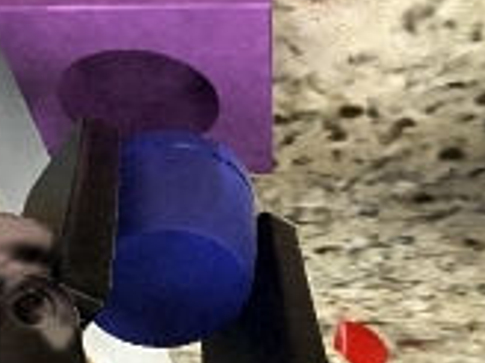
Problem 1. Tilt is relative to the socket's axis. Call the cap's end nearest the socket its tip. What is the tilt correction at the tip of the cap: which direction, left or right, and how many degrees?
Right, 3°

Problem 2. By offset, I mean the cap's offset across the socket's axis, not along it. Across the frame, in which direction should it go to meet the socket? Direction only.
left

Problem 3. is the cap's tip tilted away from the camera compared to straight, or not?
yes
